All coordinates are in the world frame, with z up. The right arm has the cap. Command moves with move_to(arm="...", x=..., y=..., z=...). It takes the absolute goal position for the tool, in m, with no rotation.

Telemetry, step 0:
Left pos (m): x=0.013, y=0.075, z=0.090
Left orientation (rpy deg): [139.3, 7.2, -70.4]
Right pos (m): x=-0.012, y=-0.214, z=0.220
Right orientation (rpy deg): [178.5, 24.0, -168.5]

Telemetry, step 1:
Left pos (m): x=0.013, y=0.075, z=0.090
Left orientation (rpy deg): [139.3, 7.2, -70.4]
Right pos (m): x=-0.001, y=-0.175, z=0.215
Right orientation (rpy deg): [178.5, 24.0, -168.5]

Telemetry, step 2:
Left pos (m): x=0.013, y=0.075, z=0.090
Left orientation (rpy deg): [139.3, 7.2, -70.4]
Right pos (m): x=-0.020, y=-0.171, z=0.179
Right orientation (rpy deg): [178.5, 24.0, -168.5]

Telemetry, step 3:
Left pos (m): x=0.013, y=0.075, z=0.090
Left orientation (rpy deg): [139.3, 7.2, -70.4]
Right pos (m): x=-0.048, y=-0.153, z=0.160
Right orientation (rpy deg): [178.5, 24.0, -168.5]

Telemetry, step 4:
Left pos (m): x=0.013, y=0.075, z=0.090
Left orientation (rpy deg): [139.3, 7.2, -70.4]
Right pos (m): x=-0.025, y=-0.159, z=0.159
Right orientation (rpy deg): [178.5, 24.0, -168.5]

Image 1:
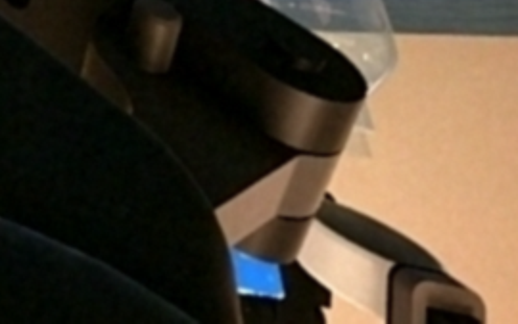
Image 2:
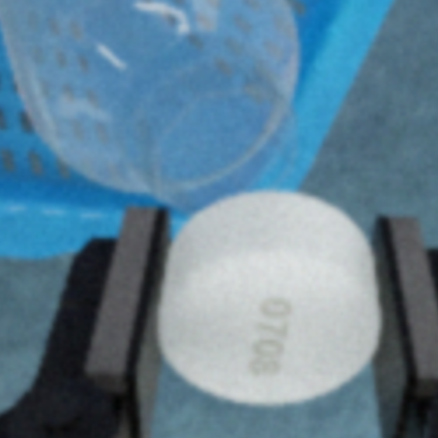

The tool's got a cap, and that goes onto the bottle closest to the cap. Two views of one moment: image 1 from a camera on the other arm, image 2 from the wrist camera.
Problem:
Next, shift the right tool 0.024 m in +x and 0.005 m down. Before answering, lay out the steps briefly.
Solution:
Now at x=-0.025, y=-0.159, z=0.159
Move by x=0.024, y=0.000, z=-0.005
x: -0.025 + 0.024 = -0.001
y: -0.159 + 0.000 = -0.159
z: 0.159 - 0.005 = 0.154
=> move_to(arm="right", x=-0.001, y=-0.159, z=0.154)
